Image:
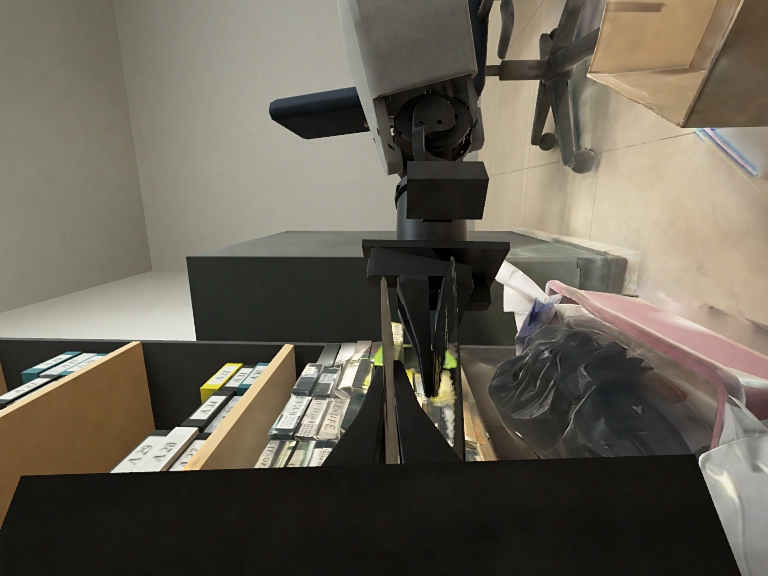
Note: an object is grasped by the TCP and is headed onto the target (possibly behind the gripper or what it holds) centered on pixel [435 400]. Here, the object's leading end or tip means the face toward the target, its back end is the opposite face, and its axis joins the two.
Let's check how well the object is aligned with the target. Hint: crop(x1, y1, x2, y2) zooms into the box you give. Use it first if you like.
crop(260, 150, 670, 560)
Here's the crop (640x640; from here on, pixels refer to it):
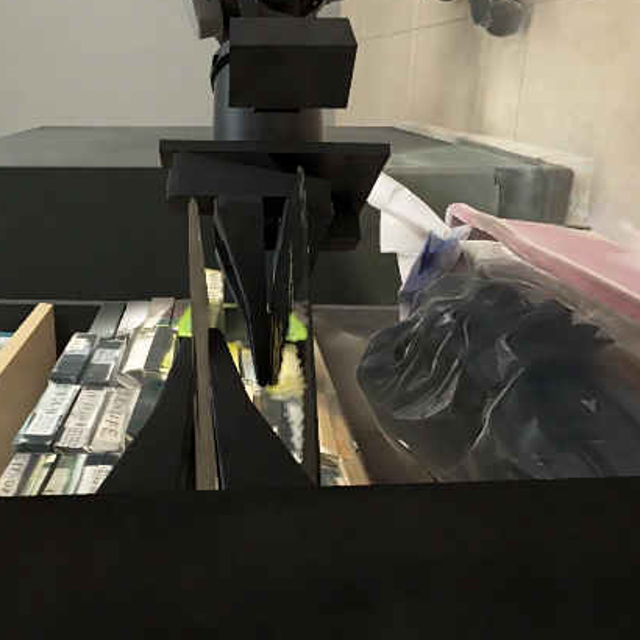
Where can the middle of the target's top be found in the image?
[274, 391]
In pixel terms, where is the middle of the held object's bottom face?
[211, 379]
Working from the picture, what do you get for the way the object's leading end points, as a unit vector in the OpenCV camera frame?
[1.00, -0.05, -0.03]
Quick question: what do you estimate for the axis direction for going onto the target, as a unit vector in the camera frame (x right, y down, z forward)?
[1.00, 0.01, -0.05]
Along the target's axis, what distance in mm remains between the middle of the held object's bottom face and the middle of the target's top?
23.4 mm
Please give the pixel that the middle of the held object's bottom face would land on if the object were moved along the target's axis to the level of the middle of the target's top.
[271, 381]
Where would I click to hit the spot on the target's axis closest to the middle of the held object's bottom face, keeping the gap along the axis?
[210, 389]
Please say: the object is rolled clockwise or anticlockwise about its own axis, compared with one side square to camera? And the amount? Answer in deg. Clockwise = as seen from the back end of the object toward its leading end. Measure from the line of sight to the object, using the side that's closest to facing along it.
anticlockwise, 1°
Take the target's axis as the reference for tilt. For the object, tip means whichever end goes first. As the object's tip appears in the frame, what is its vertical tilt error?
Tip tilted up
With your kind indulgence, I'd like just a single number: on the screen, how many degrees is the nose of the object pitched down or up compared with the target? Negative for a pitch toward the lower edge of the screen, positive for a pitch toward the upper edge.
+3°
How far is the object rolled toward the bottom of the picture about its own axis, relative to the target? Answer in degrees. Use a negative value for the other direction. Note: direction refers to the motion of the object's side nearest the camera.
13
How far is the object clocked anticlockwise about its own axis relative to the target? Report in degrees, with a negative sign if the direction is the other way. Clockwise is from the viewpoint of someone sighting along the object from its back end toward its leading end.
-13
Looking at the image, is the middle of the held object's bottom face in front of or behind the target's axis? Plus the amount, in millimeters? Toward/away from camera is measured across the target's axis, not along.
Hard to tell from this view: probably between 9.0 mm in front and 19.0 mm behind. A closer look or another angle would help.
